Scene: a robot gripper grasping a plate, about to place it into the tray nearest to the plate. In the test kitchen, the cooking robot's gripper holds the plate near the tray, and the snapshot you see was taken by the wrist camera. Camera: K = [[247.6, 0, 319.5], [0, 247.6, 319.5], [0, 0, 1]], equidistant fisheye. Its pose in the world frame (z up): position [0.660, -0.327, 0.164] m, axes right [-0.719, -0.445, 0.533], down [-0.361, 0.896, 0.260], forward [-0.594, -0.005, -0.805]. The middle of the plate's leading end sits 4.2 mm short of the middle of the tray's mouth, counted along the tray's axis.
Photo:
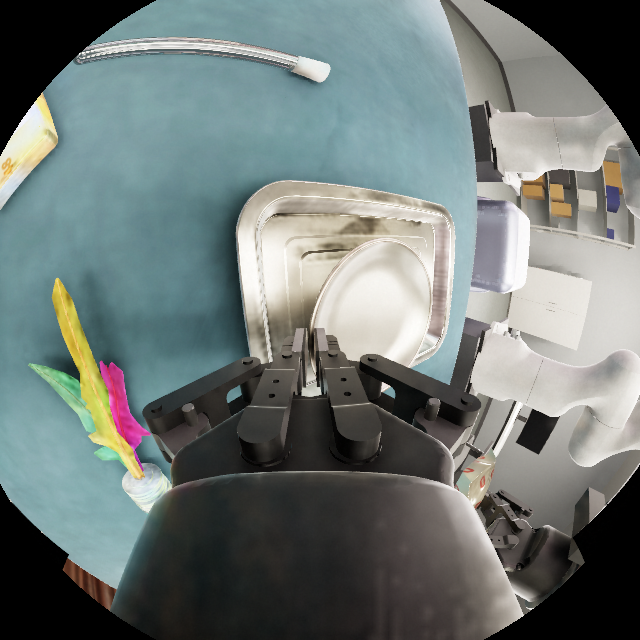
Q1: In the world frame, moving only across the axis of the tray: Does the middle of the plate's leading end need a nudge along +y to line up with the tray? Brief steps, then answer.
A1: Move down in the image ≈ -23.4 mm, along [-0.21, 0.98, 0.00]
Move farther from the camera ≈ 14.3 mm, along [-0.98, -0.21, 0.00]
y: -23.4 × 0.98 + 14.3 × -0.21 = -25.9 mm
Answer: no
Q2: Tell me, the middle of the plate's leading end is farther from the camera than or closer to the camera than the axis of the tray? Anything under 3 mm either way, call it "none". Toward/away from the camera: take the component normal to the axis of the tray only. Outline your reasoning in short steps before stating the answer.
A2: Leading end at (372, 320), tray at (387, 296)
Gap along the axis ≈ 4.2 mm
Pushed straight in, it lands at (368, 319)
Its miss has a component of 11.1 px closer to the camera
Scale that way ≈ 0.77 px/mm
Offset = 11.1 / 0.77 = 14.4 mm
Answer: closer
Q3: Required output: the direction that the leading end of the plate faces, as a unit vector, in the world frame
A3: [-0.01, -0.01, -1.00]
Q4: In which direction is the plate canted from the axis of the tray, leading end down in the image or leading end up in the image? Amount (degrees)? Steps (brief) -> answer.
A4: Leading end at (372, 320)
10 mm back along its center line: (380, 323)
If it were straight, that would be at (380, 323)
The difference has a component of 0.2 px down in the image
At about 1.25 px/mm, that's 0.2 / 1.25 = 0.2 mm
Its rear end leans asin(0.2 / 10) = 1° that way, so its leading end points up in the image
Answer: 1 degree up
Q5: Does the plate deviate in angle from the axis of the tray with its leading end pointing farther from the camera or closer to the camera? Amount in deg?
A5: 0 degrees
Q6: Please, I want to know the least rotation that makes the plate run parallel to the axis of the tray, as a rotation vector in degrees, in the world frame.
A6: [1, 0, 0]
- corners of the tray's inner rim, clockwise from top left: (254, 197), (451, 217), (441, 343), (278, 418)
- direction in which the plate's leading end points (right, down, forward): [-0.52, -0.27, 0.81]
